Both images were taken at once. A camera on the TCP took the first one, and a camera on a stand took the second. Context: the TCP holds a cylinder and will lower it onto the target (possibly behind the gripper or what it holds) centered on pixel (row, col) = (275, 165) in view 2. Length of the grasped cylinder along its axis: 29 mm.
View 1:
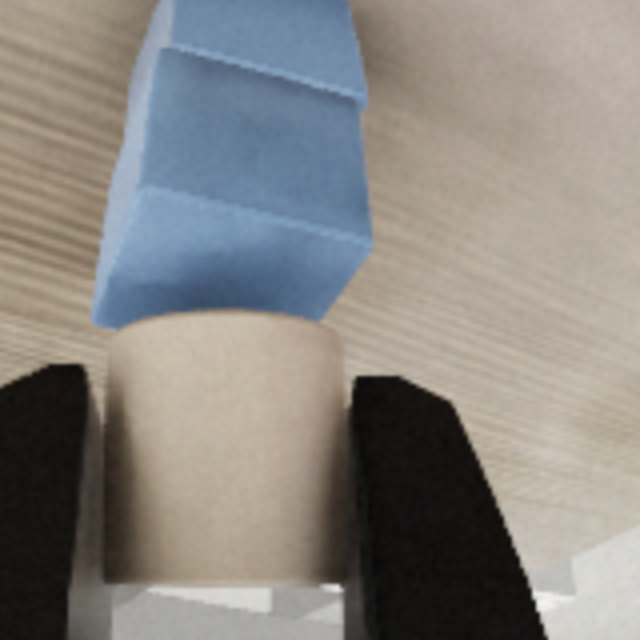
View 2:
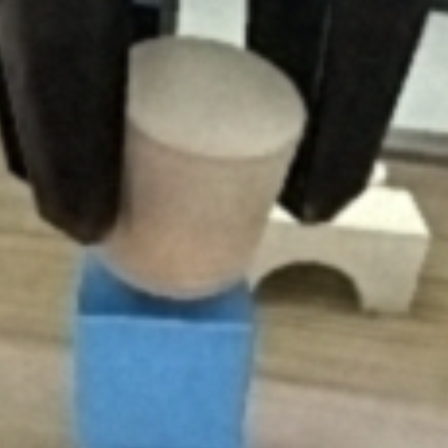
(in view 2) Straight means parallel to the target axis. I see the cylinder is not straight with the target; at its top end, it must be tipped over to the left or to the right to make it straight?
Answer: It must be tipped to the left.
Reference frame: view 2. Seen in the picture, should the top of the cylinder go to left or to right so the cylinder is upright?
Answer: left
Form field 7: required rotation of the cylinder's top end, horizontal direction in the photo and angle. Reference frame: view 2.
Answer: Left, 7°
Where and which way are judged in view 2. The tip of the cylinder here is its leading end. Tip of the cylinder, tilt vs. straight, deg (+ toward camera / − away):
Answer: -17°
